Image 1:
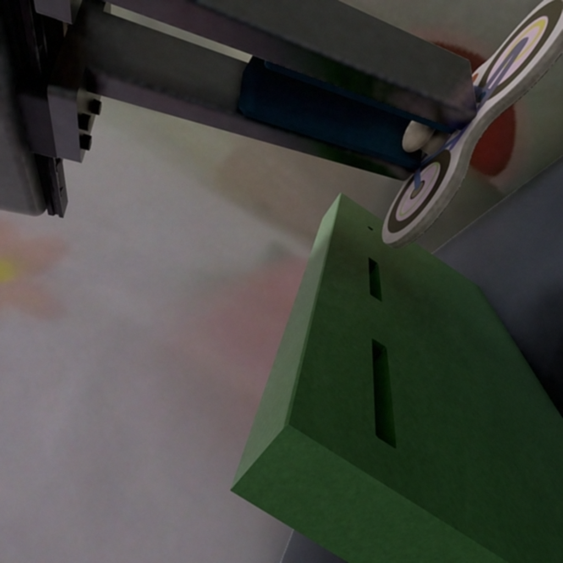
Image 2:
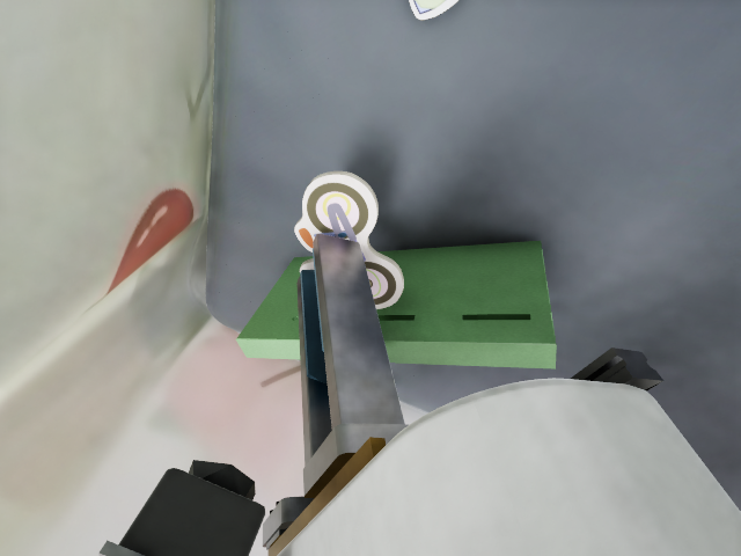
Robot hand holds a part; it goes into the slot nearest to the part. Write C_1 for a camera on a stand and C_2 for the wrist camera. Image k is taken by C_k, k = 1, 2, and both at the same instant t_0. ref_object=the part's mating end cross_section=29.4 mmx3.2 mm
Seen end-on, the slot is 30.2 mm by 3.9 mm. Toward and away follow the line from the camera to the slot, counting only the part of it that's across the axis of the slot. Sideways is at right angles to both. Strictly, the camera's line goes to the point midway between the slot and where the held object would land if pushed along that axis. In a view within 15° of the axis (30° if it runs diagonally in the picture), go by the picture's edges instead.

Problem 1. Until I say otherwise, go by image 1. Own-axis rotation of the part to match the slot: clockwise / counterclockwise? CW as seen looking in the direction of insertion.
clockwise

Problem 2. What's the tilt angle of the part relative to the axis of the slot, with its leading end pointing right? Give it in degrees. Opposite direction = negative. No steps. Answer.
1

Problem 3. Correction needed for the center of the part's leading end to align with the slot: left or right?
right

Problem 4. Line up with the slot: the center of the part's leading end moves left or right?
right

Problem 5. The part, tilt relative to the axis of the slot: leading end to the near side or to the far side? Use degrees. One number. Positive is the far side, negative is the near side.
-1
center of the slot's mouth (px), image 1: (374, 277)
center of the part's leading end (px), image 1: (386, 243)
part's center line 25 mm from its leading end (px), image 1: (444, 166)
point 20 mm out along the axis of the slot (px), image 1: (419, 222)
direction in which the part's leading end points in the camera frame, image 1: [-0.51, 0.76, 0.39]
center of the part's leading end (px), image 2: (379, 307)
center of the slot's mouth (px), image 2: (385, 317)
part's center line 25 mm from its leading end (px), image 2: (365, 266)
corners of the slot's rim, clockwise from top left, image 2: (359, 315), (415, 314), (414, 320), (357, 320)
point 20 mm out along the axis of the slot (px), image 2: (376, 287)
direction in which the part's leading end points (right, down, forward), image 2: [0.26, 0.79, 0.56]
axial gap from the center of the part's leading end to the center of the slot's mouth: 10.3 mm
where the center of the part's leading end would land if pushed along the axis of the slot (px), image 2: (384, 322)
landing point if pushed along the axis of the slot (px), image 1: (364, 270)

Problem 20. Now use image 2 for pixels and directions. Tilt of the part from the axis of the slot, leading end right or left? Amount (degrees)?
1° right
